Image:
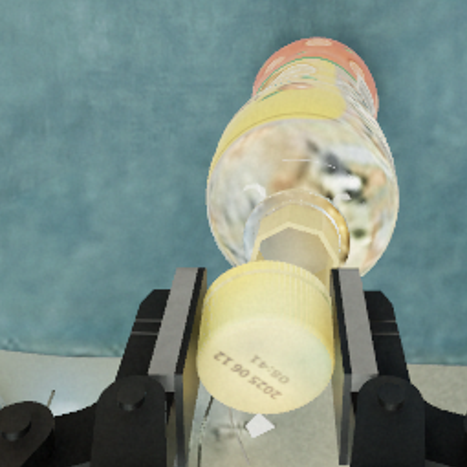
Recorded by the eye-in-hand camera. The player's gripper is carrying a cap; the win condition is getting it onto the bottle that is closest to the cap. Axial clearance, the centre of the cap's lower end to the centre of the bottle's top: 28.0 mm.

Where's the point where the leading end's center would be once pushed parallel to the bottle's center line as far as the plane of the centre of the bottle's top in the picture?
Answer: (277, 256)

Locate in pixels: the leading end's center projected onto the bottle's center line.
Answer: (285, 320)

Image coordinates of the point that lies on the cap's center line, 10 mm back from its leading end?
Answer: (266, 344)

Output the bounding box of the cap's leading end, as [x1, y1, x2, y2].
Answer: [202, 260, 332, 356]

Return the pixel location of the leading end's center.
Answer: (267, 310)

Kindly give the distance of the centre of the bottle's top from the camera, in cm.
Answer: 20.4 cm

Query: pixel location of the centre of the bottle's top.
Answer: (293, 265)

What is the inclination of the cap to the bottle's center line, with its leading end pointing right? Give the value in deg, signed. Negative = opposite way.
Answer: -6

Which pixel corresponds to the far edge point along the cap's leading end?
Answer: (258, 356)

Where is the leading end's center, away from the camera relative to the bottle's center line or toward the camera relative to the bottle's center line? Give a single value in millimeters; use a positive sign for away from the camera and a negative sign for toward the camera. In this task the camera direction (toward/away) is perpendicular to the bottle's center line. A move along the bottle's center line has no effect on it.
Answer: -1.8

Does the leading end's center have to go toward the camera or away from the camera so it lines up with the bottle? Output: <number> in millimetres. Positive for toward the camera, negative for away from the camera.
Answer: -1.8

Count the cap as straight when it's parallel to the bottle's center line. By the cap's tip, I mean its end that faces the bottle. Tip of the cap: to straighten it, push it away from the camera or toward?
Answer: Away

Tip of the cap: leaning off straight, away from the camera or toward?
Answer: Toward
